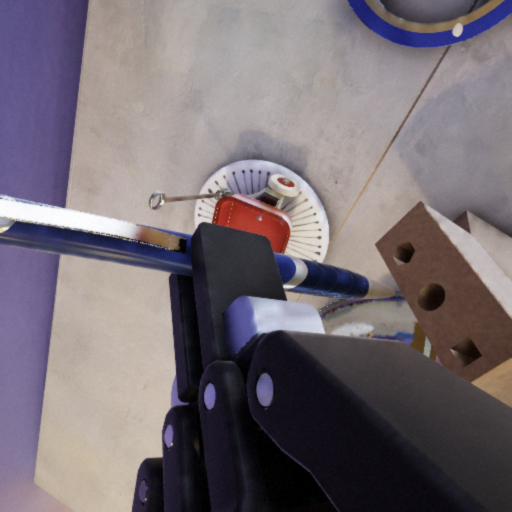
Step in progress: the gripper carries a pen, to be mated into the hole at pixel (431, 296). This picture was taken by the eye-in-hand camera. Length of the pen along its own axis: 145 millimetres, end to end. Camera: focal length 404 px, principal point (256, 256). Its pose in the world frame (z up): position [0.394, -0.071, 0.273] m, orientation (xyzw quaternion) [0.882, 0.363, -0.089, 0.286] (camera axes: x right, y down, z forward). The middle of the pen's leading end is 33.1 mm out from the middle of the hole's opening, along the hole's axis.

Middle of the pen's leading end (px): (392, 293)
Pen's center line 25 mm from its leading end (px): (338, 283)
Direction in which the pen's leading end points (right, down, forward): [0.86, 0.17, 0.48]
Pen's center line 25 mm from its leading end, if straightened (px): (342, 270)

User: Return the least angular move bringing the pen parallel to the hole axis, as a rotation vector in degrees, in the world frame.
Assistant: [-4, -7, -6]

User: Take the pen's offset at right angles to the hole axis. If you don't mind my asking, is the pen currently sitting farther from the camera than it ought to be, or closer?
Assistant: closer

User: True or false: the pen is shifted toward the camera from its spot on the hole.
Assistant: True

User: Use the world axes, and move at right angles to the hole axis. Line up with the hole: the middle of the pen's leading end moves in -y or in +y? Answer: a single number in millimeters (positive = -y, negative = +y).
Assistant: 2

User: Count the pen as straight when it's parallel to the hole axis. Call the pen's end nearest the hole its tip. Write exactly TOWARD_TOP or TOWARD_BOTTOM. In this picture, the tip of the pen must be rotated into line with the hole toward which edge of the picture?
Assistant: TOWARD_BOTTOM

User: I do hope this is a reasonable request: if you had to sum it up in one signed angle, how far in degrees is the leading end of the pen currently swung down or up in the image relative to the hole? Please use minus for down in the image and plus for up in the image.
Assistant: +10°

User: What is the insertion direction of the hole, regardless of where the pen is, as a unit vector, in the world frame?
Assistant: [0.84, 0.01, -0.54]
